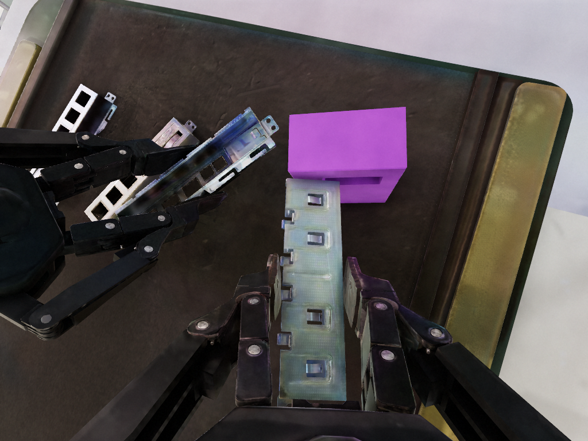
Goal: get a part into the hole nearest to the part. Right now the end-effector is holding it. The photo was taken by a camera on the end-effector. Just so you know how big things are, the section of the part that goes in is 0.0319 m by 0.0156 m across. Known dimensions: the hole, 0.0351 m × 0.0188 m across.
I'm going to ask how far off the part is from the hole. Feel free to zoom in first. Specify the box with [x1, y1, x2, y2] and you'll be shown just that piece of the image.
[160, 110, 470, 420]
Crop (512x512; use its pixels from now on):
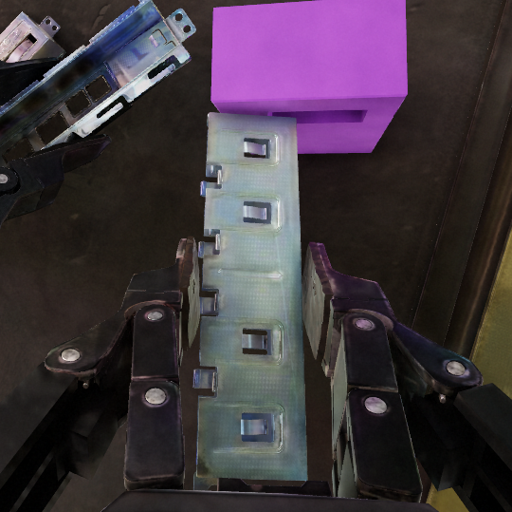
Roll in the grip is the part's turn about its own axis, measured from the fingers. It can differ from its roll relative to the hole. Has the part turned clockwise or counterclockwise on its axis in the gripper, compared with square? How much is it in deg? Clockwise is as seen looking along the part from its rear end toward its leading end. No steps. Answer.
3.6 degrees clockwise
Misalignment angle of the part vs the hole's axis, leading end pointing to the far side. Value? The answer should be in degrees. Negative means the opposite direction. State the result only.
12.0
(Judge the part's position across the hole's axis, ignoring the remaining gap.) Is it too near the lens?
Yes
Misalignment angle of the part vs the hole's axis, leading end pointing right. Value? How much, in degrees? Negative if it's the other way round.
-0.4
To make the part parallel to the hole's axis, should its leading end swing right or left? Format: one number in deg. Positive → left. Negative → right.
-0.4
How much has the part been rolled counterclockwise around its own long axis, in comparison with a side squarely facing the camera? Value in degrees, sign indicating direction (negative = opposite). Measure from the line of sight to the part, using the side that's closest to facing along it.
-6.0
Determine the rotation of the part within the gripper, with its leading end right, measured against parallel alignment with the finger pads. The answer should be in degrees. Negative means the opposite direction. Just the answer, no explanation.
0.7
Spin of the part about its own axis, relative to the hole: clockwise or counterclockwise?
Clockwise
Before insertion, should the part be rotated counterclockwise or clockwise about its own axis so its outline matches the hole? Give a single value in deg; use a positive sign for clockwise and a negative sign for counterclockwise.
-13.9
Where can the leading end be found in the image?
(250, 120)
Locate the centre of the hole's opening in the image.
(316, 117)
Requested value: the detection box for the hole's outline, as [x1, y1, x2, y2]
[266, 109, 368, 124]
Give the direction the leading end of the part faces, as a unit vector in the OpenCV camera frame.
[0.04, -0.95, 0.32]
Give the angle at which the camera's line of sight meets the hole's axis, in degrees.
75.9
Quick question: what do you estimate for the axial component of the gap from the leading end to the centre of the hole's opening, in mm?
2
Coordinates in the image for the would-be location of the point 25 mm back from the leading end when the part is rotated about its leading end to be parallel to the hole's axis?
(249, 188)
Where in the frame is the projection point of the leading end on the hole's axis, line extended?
(316, 122)
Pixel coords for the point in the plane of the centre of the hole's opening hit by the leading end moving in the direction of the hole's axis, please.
(250, 115)
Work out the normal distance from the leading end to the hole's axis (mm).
25
